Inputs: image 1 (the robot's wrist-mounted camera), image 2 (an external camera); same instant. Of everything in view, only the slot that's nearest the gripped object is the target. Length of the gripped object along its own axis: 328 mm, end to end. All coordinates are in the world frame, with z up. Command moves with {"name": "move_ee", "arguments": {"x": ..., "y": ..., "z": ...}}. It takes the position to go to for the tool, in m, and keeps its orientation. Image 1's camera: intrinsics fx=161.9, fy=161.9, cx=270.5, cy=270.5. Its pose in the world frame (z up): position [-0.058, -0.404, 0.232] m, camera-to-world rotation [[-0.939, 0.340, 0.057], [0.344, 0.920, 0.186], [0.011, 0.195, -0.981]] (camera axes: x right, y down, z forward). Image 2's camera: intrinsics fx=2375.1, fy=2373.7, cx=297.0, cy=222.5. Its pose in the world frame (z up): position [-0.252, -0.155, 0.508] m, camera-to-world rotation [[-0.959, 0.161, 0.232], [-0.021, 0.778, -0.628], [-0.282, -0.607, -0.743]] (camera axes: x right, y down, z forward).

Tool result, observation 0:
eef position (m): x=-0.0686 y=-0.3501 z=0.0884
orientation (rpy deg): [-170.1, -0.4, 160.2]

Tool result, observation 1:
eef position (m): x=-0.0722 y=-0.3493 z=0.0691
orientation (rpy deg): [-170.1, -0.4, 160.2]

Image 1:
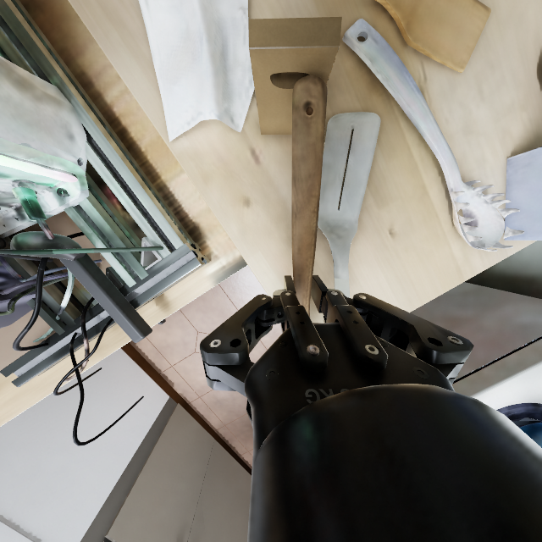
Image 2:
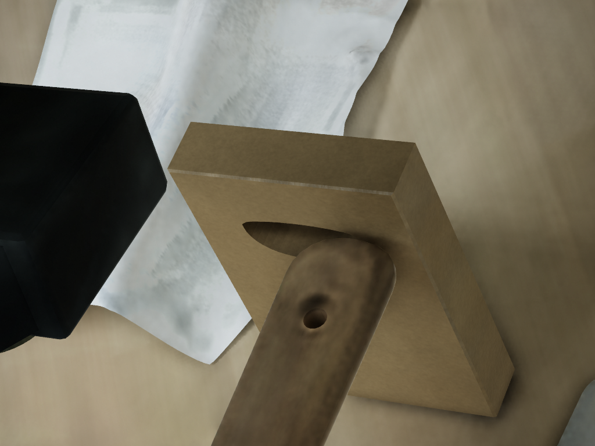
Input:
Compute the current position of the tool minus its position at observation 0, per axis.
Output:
x=-0.0036 y=0.0008 z=-0.0193
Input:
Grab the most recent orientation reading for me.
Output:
[-170.1, -0.4, 160.2]
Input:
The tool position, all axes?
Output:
x=-0.0722 y=-0.3493 z=0.0691
